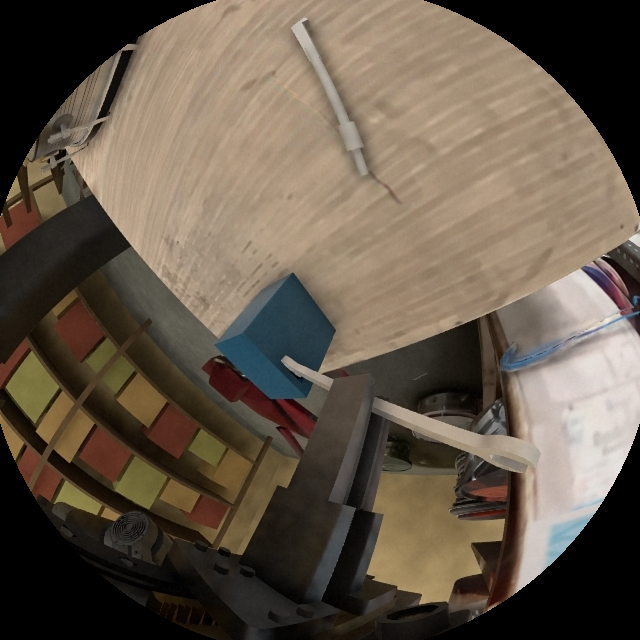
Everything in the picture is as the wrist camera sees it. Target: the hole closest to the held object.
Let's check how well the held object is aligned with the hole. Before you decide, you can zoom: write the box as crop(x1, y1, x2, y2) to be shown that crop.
crop(220, 270, 380, 430)
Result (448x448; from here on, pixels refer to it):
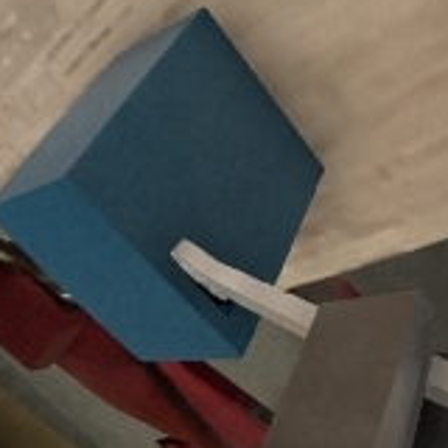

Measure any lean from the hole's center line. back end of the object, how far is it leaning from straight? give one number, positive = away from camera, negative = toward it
-19°

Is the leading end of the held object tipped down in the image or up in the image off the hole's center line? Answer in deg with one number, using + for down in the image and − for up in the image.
-18

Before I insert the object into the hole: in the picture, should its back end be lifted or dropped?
Lifted

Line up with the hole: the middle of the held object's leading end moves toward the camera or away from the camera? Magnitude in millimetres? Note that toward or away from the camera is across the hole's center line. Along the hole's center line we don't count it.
Away, 9.3 mm

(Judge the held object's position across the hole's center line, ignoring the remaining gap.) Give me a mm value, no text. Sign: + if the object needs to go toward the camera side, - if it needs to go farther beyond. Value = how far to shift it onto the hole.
-9.3

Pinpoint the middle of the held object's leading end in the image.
(188, 262)

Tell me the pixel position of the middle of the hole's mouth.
(211, 289)

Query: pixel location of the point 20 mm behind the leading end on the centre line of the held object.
(234, 285)

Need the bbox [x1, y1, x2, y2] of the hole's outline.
[186, 260, 235, 317]

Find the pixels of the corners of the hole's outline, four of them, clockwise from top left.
(194, 260), (235, 302), (228, 317), (186, 275)

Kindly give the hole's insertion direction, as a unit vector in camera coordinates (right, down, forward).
[-0.77, 0.25, 0.59]

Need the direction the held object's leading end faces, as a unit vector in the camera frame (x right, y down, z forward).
[-0.55, -0.05, 0.84]

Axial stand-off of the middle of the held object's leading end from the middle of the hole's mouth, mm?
3.8 mm

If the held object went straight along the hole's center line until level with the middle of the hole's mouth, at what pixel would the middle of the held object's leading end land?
(176, 264)

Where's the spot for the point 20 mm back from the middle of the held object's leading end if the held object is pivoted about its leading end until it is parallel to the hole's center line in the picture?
(258, 248)
